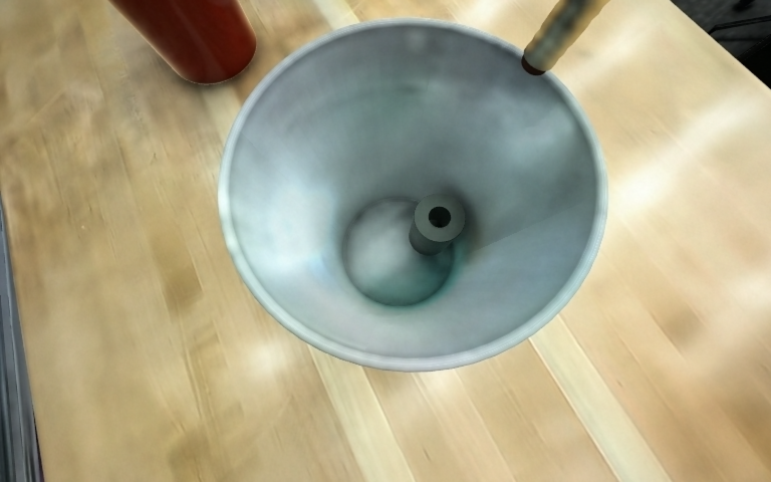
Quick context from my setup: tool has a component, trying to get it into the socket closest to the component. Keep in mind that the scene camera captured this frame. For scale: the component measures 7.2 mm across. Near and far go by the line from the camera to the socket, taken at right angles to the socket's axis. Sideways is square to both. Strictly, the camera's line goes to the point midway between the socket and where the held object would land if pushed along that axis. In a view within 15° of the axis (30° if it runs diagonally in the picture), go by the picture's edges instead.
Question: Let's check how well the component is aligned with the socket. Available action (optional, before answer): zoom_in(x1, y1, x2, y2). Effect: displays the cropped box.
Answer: zoom_in(350, 0, 630, 280)
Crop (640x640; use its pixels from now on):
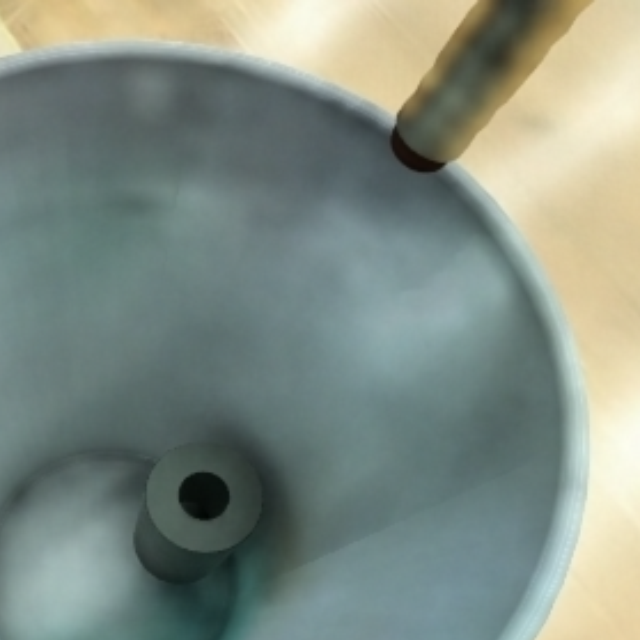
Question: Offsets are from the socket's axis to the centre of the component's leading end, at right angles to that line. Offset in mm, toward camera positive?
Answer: -9 mm
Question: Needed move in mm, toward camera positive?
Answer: 9 mm
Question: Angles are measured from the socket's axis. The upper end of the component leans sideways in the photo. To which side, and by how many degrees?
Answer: Right, 8°
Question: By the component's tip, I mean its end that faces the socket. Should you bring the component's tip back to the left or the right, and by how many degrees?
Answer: The right, 8°
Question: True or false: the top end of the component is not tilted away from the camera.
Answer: False
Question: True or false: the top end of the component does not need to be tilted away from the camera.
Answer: True
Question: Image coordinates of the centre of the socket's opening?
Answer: (204, 495)
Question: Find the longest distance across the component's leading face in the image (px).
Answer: 63
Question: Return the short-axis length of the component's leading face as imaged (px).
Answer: 39
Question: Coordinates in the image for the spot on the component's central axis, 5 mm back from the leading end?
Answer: (455, 99)
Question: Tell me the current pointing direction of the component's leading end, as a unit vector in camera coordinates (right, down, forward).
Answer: [-0.18, 0.29, 0.94]
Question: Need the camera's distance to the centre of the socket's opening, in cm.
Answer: 13.6 cm
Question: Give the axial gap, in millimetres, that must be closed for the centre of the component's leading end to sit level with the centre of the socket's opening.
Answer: 82 mm
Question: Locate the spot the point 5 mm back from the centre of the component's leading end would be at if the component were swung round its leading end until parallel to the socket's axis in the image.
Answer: (445, 101)
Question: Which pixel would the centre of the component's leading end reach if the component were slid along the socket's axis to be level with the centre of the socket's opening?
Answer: (225, 468)
